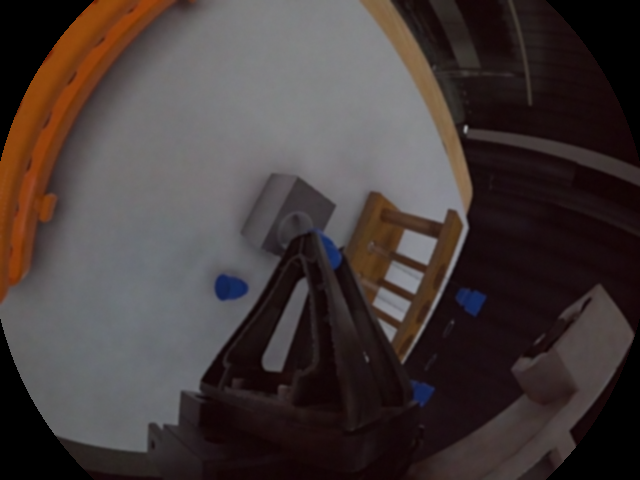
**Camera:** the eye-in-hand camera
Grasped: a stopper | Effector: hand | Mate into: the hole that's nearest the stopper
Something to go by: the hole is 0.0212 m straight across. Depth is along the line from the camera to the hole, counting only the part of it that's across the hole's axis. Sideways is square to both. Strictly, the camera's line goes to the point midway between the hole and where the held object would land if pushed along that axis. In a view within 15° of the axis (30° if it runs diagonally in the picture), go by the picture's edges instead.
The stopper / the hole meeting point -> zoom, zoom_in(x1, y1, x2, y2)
zoom_in(250, 200, 360, 310)
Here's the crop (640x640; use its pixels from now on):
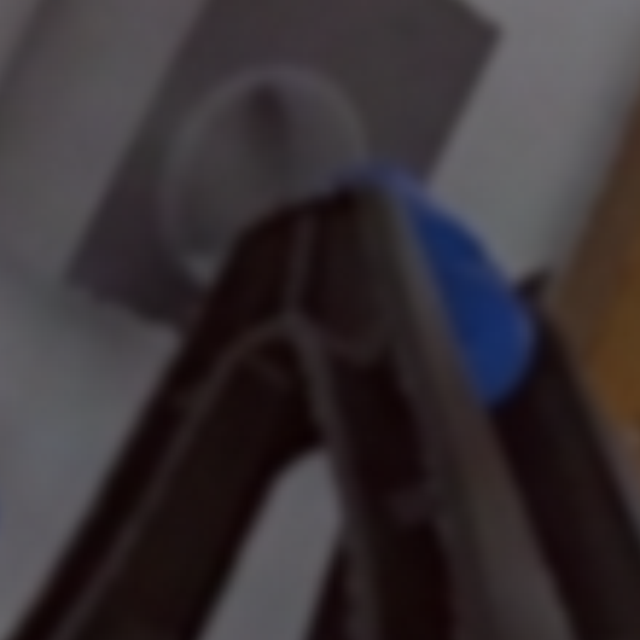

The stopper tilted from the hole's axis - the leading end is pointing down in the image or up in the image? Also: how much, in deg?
up, 8 degrees

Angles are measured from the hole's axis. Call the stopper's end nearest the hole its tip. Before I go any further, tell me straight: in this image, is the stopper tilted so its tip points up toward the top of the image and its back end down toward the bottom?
Yes

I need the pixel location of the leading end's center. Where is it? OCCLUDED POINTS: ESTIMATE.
[355, 254]

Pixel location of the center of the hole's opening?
[267, 188]

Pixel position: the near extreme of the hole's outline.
[182, 146]

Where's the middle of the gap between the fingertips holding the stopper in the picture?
[407, 268]

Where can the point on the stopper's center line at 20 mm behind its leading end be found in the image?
[491, 365]

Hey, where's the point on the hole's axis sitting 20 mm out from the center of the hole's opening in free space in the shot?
[397, 251]

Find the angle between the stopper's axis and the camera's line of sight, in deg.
41 degrees

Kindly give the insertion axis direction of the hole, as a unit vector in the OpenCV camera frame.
[-0.62, -0.28, 0.73]

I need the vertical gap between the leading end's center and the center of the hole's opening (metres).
0.0151 m

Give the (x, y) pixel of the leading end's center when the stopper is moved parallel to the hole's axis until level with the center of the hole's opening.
[261, 207]

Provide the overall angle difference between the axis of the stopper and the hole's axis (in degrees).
8 degrees
